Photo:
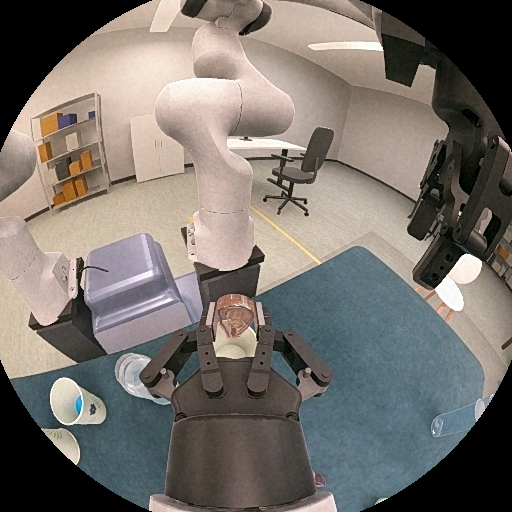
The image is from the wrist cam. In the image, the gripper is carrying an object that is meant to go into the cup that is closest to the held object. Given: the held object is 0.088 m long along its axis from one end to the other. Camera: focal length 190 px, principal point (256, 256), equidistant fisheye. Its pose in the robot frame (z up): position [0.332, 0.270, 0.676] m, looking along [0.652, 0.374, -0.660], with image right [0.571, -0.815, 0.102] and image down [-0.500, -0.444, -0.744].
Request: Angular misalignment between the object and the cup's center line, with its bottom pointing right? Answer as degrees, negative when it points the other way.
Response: -3
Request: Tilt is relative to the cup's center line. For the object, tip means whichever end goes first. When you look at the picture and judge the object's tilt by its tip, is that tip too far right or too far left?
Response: The tip is too far left.
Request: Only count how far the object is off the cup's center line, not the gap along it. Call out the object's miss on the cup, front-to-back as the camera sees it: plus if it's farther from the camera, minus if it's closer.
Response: +5 mm
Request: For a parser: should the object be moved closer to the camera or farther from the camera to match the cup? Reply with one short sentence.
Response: It should be moved closer to the camera.
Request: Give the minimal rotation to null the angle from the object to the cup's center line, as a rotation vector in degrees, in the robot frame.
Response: [-3, -2, 0]
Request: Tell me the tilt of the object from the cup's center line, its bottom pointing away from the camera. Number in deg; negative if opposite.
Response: 1
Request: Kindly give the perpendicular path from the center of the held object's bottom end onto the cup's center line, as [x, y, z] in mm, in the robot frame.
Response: [-4.4, -3.2, 0.0]
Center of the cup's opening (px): (230, 343)
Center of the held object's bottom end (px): (230, 335)
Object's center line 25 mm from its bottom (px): (231, 327)
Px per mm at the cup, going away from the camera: 0.7
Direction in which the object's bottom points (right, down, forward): [-0.16, 0.73, 0.66]
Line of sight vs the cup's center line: 22°
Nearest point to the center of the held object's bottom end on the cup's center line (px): (230, 339)
